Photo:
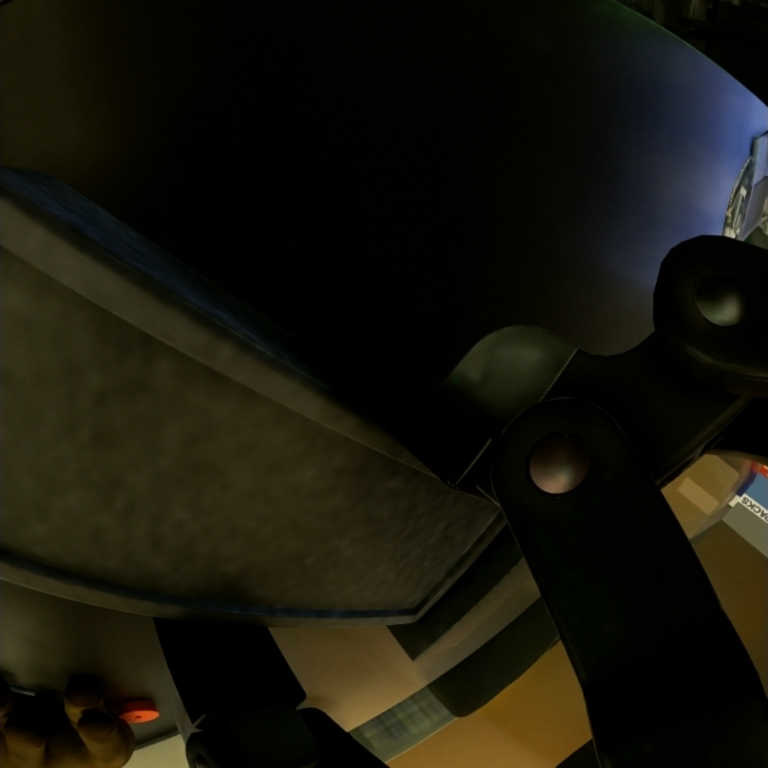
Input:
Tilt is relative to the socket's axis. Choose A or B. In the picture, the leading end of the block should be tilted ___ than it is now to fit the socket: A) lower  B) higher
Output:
B

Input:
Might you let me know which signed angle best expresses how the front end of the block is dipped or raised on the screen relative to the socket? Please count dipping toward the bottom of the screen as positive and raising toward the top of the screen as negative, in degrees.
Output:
+2°

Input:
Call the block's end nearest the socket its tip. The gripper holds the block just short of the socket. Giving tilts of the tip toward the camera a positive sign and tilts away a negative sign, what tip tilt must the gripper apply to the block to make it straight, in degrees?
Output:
-4°
